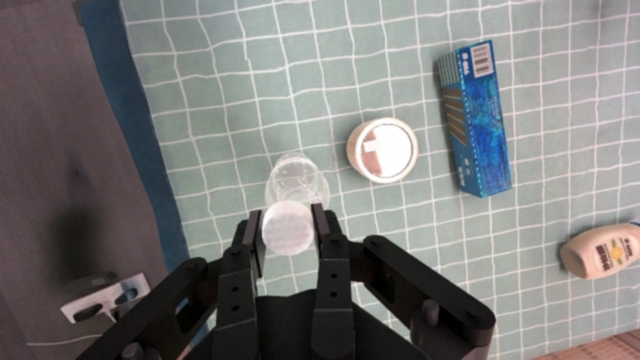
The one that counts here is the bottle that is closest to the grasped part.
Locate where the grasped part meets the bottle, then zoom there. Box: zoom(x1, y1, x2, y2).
zoom(240, 170, 340, 270)
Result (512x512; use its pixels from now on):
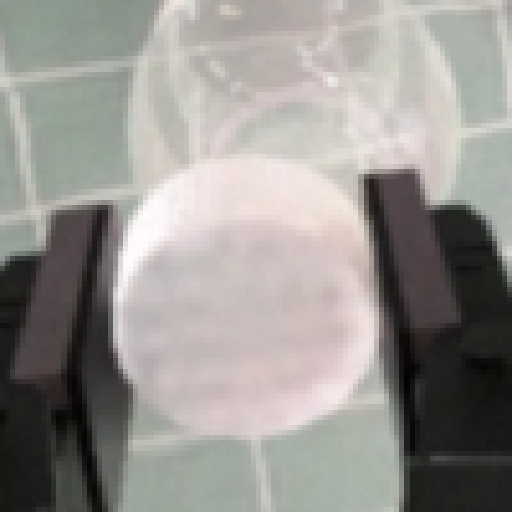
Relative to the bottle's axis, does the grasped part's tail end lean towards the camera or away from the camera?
away
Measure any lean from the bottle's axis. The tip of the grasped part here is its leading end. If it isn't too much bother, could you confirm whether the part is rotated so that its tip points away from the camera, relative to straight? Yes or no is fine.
No
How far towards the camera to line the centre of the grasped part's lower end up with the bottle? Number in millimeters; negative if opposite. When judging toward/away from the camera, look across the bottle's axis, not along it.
-3
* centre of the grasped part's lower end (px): (247, 268)
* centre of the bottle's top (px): (306, 209)
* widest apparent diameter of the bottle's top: 182 px
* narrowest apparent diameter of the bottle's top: 174 px
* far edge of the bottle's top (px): (311, 296)
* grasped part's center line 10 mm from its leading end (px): (248, 313)
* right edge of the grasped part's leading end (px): (374, 259)
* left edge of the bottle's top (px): (214, 216)
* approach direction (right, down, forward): [-0.11, -0.17, 0.98]
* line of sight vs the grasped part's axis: 30°
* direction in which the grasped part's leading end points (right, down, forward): [-0.10, -0.36, 0.93]
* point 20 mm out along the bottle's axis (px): (311, 251)
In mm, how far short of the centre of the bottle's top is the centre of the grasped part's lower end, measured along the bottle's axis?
Hard to tell from this far: probably 22 to 44 mm. A closer look would settle it.
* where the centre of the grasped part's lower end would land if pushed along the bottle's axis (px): (248, 192)
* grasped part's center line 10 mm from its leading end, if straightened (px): (247, 296)
